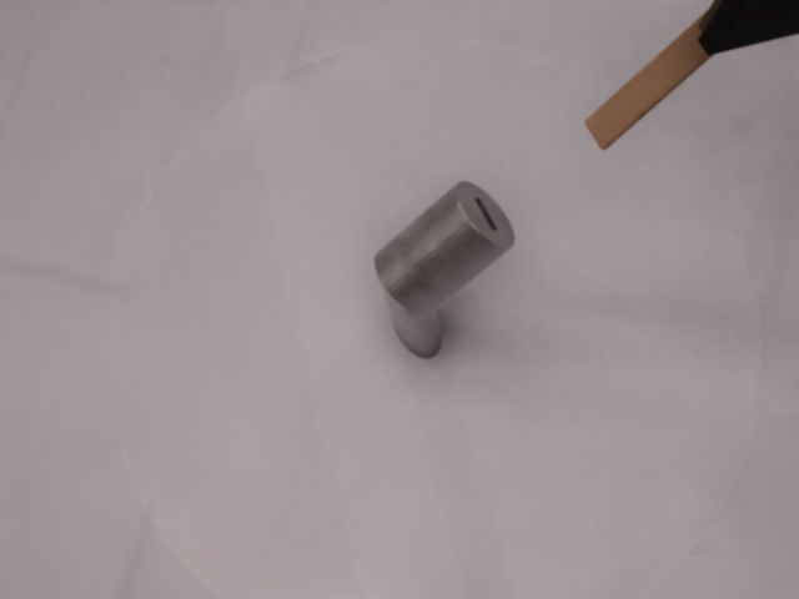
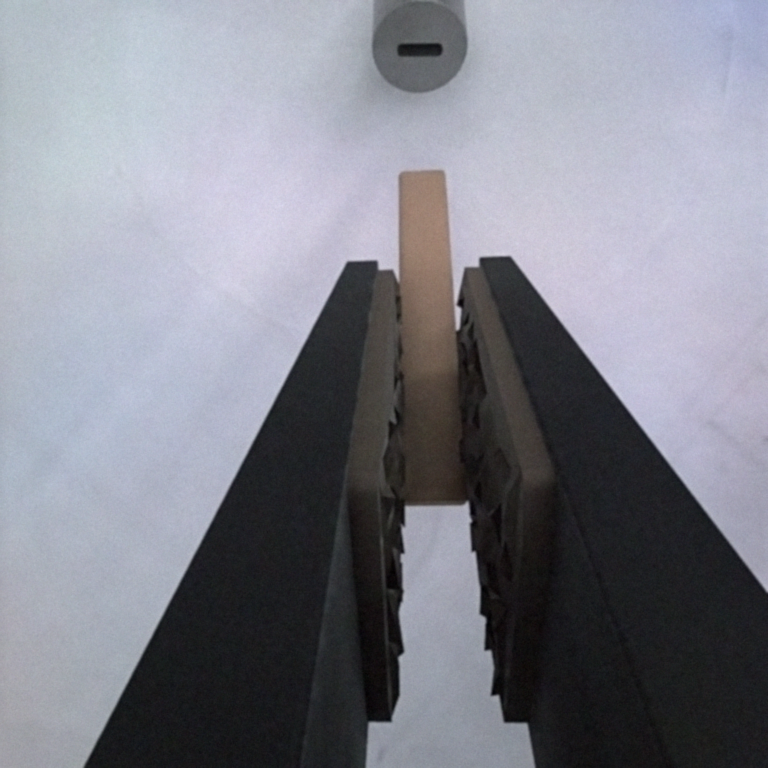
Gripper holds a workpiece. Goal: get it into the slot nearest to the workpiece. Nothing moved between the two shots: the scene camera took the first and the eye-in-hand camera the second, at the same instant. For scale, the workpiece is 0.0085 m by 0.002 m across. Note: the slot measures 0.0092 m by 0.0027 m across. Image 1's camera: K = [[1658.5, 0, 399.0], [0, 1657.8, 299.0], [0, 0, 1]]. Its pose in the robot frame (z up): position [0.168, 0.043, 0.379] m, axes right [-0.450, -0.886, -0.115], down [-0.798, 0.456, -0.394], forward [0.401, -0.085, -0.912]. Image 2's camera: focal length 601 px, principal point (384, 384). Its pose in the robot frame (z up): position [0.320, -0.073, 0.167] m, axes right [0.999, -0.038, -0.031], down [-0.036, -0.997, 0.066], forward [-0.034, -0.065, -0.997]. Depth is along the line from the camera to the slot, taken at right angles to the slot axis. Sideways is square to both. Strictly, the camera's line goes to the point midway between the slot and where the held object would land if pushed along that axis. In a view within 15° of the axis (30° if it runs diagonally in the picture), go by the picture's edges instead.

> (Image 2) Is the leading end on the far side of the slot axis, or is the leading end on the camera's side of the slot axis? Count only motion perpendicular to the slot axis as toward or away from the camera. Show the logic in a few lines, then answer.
Image 2: leading end at (421, 173), slot at (419, 50)
Image 1: leading end at (593, 136), slot at (485, 214)
Let g be the gap along the axis, d the offset away from image 2's camera, and s the offset to the right in image 2
s ≈ -0.3 mm
In image 2 it looks 19.5 mm out along the axis: 0.52 g + 0.85 d = 19.5
In image 1 it looks 29.0 mm out along the axis: 0.93 g + 0.34 d + 0.15 s = 29.0
Solving: g = 29.4 mm, d = 4.9 mm
=> Far side
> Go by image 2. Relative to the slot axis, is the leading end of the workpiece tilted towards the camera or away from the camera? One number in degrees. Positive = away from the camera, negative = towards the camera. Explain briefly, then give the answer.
If it were straight, the workpiece would be seen about 41° from end-on
It's seen about 38° from end-on
Its tail end leans 41 - 38 = 3° towards the camera, so its leading end points away from the camera
=> 3
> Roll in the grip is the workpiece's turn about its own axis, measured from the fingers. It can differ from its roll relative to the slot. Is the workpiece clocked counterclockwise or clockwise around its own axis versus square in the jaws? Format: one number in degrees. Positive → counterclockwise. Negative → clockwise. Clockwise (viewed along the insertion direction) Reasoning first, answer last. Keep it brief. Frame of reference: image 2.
Across its leading end, its midline runs from (398, 174) to (445, 172)
Square in the fingers, that would run from (398, 174) to (445, 172)
So it's rolled about 0°
=> 0
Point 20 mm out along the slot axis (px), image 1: (550, 159)
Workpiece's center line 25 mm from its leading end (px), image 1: (676, 62)
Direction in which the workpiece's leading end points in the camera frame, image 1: [-0.65, 0.58, 0.48]
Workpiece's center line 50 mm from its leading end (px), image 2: (430, 411)
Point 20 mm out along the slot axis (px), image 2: (421, 115)
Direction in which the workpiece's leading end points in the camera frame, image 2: [0.01, -0.84, 0.54]
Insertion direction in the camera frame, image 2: [0.01, -0.87, 0.49]
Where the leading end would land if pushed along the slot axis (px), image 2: (419, 73)
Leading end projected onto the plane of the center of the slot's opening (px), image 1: (497, 217)
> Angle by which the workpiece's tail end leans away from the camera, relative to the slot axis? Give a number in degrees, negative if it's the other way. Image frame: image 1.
-3
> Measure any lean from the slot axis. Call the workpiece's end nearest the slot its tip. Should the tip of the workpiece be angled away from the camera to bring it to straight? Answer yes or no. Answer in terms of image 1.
no
